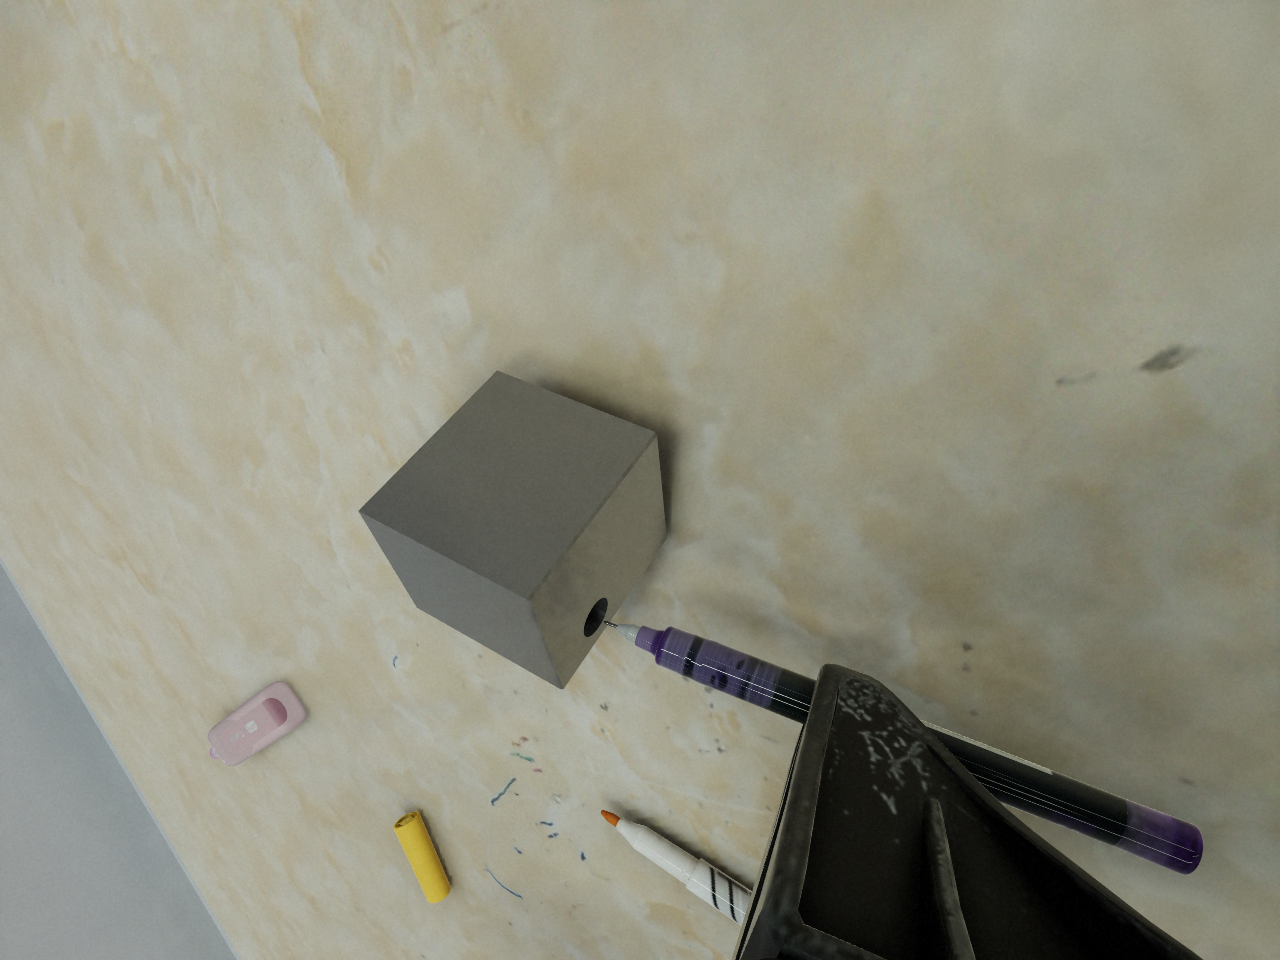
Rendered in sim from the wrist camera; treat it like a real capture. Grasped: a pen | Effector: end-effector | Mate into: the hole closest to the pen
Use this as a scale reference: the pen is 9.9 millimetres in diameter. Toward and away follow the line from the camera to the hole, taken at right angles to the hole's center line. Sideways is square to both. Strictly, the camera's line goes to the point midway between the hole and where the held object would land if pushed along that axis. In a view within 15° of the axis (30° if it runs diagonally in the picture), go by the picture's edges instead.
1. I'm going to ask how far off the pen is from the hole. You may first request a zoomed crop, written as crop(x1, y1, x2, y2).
crop(510, 500, 720, 710)
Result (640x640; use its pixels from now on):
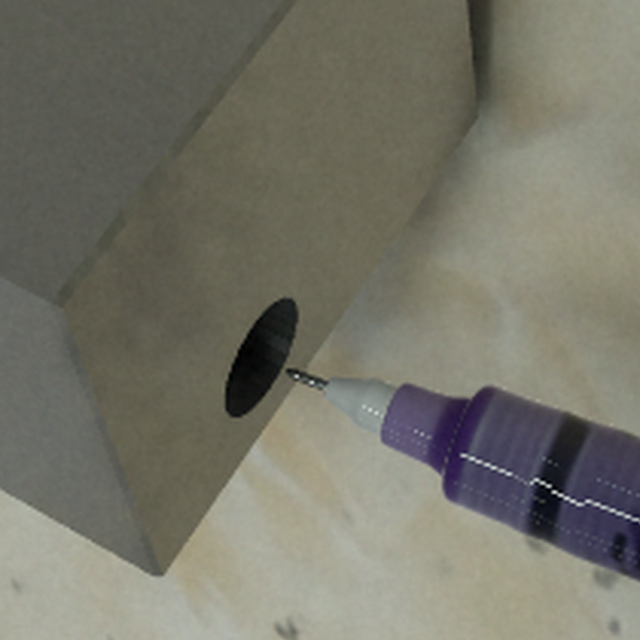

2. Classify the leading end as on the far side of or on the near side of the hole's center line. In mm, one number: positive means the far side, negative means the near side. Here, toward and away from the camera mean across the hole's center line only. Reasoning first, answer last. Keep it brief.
Leading end at (286, 371), hole at (261, 357)
Gap along the axis ≈ 5.5 mm
Pushed straight in, it lands at (226, 340)
Its miss has a component of 39.0 px to the near side
Scale that way ≈ 4.65 px/mm
Offset = 39.0 / 4.65 = 8.4 mm
Final answer: -8.4

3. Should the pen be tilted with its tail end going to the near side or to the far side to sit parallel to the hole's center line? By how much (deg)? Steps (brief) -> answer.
If it were straight, the pen would be seen about 70° from end-on
It's seen about 76° from end-on
Its tail end leans 76 - 70 = 6° to the far side, so its leading end points to the near side
Final answer: 6° to the near side

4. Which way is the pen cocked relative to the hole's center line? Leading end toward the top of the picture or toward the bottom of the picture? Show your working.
Leading end at (286, 371)
20 mm back along its center line: (529, 465)
If it were straight, that would be at (514, 488)
The difference has a component of 27.2 px toward the top of the picture
At about 13.78 px/mm, that's 27.2 / 13.78 = 2.0 mm
Its tail end leans asin(2.0 / 20) = 6° that way, so its leading end points toward the bottom of the picture
Final answer: down
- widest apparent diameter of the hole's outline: 132 px
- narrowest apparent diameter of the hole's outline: 47 px
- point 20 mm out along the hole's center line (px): (476, 467)
